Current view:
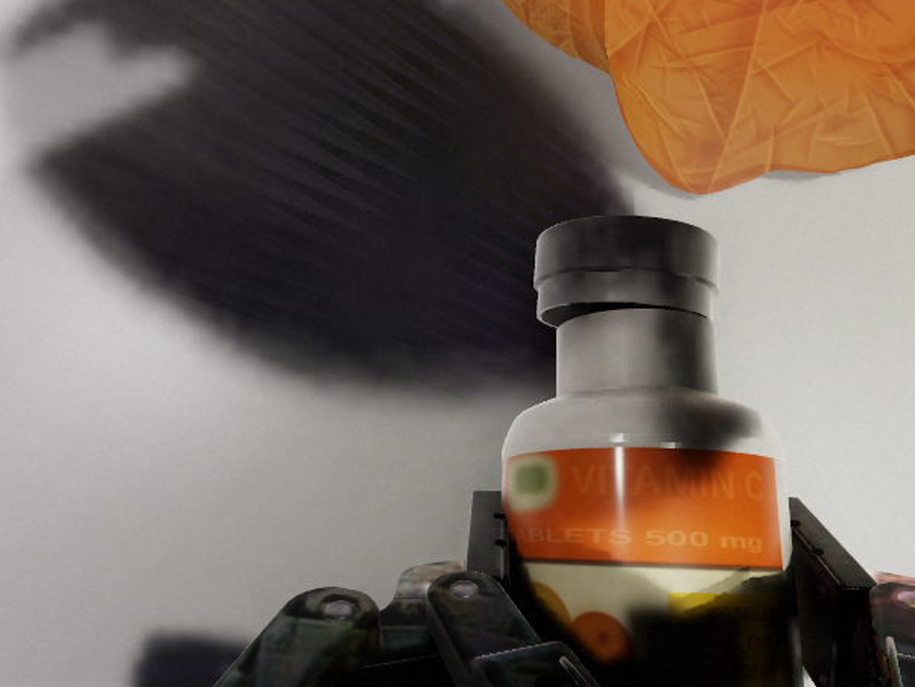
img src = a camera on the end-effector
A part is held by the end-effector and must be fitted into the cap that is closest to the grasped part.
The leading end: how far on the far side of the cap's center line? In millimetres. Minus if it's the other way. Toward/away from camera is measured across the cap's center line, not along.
-2.8

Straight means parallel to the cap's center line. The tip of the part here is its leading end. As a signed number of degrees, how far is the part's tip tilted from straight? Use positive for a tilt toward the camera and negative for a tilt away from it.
-5.0°

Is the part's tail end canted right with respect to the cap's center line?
Yes

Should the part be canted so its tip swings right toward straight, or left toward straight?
Right
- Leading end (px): (634, 332)
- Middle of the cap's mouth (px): (622, 321)
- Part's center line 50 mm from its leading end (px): (641, 581)
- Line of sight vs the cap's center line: 78.0°
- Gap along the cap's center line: 2.9 mm
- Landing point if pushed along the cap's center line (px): (635, 319)
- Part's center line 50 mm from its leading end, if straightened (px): (623, 578)
